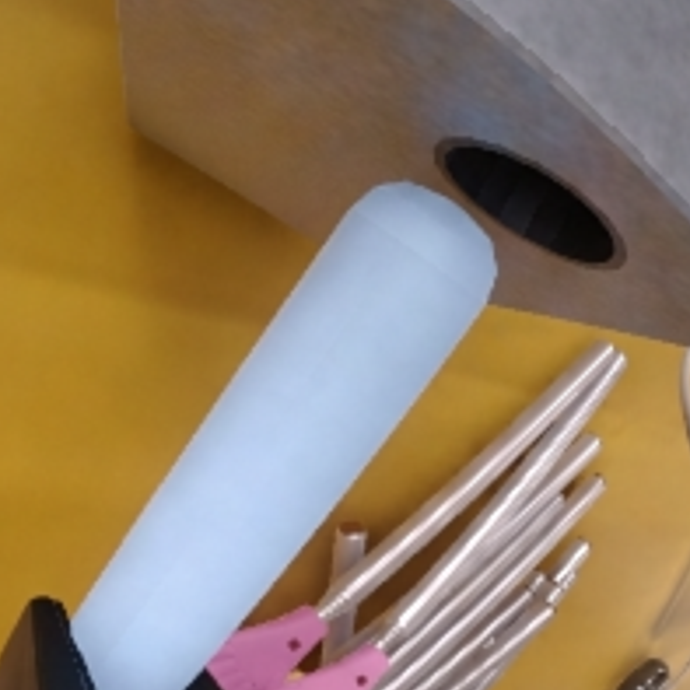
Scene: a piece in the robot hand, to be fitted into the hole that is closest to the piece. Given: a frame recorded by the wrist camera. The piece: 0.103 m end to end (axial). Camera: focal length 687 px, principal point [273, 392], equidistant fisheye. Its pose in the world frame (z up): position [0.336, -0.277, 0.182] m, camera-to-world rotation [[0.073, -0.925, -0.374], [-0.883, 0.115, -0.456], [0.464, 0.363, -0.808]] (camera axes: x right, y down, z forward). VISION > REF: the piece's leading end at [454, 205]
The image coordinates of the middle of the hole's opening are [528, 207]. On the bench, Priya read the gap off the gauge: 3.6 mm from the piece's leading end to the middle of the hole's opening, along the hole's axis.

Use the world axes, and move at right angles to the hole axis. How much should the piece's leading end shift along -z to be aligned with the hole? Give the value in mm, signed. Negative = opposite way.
-3

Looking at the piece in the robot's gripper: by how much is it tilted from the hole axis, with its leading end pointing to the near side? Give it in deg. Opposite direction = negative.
9

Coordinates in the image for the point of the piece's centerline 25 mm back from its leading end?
[280, 448]

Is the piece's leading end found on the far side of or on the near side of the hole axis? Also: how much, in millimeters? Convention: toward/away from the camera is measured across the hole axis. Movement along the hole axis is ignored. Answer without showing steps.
Near side, 1 mm

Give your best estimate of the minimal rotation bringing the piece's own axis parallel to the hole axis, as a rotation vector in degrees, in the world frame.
[5, 8, -3]

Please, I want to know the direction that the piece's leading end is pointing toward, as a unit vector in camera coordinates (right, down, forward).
[0.56, -0.79, -0.24]

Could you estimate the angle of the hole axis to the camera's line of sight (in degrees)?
70 deg

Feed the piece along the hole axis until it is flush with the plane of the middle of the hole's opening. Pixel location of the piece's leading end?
[475, 169]

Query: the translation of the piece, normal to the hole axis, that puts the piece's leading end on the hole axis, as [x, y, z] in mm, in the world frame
[-2.4, -4.0, 2.9]

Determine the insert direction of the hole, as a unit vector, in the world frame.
[0.85, -0.52, 0.00]
